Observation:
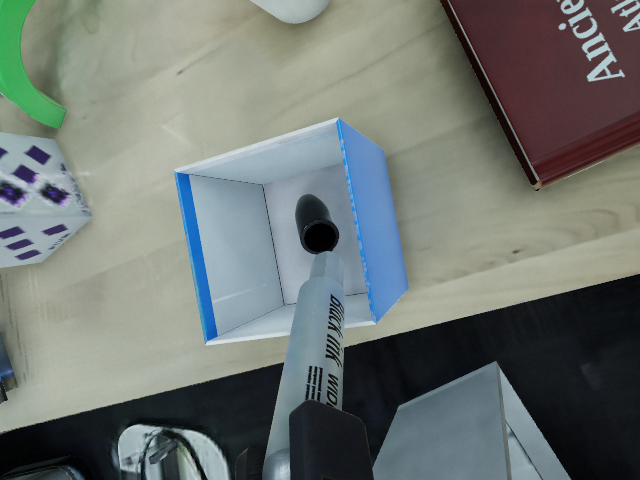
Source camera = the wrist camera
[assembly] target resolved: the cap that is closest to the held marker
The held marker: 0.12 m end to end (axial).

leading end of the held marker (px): (328, 264)
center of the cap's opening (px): (320, 237)
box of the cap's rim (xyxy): [304, 223, 335, 251]
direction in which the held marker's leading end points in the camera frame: [0.07, -0.46, 0.89]
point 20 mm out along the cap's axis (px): (326, 255)
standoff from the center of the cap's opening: 27 mm
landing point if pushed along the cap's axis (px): (319, 240)
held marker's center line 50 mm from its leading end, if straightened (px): (349, 328)
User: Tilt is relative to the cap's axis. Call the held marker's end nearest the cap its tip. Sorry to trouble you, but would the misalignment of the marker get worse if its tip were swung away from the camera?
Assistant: Yes
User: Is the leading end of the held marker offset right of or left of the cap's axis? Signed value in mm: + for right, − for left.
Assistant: -1
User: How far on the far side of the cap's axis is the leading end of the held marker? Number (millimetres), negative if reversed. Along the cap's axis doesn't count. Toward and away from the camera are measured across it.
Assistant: +2
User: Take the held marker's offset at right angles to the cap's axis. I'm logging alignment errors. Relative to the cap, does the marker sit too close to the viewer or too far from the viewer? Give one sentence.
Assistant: It sits too far from the viewer.
